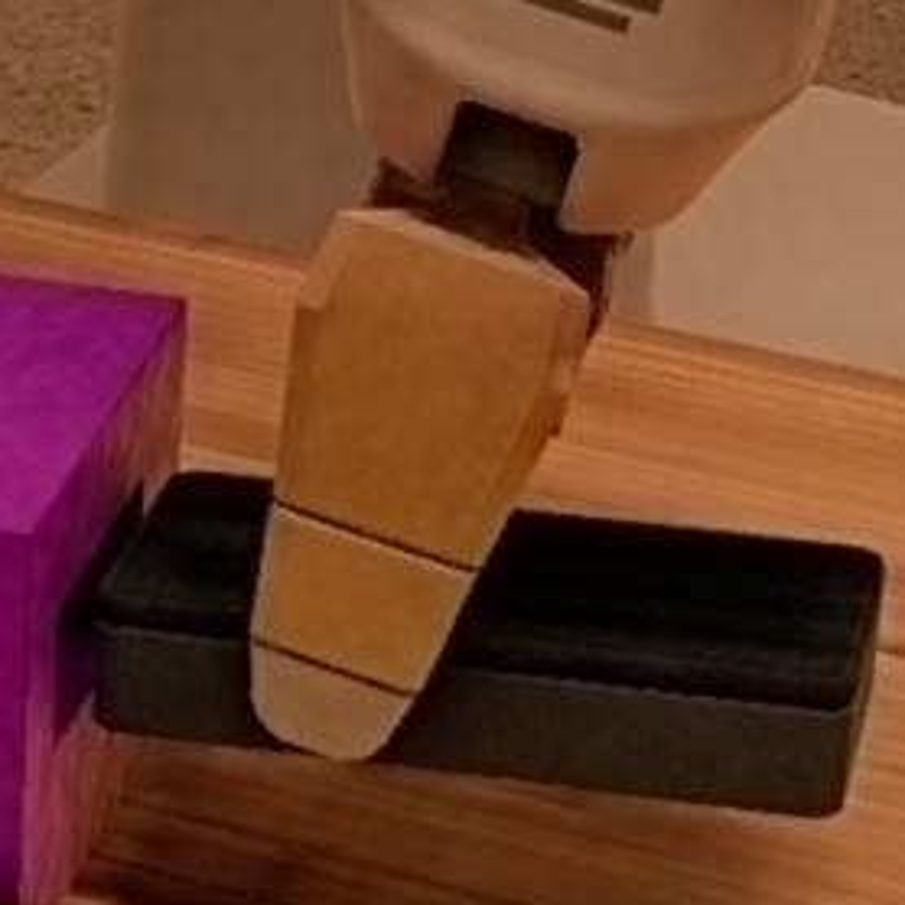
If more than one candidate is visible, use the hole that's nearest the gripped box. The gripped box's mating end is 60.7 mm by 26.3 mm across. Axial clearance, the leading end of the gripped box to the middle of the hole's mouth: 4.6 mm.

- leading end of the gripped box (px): [128, 594]
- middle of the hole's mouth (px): [99, 611]
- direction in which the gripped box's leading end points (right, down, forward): [-0.97, -0.12, 0.20]
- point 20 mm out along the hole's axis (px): [208, 627]
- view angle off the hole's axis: 78.0°
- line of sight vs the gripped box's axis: 78.4°
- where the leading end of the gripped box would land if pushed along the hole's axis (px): [103, 591]
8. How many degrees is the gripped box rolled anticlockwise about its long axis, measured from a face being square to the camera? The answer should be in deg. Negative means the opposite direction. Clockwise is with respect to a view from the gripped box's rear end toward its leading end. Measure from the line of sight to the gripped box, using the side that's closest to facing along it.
24.3
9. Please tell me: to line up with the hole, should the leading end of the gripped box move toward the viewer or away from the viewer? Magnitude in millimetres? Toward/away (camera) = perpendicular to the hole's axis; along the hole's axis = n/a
Can't tell exactly from this view: somewhere between 4 mm toward and 9 mm away. I'd look again from closer, or from another side.
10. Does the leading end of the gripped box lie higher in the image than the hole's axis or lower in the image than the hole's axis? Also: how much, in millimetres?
higher, 4 mm
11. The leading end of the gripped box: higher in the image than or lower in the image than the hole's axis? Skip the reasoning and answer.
higher
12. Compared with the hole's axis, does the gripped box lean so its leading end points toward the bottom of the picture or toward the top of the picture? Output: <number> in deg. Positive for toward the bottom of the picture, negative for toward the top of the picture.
1.1
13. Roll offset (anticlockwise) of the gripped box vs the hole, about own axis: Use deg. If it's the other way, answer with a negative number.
-1.1
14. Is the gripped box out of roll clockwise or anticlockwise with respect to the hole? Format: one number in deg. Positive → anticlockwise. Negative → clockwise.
-1.1
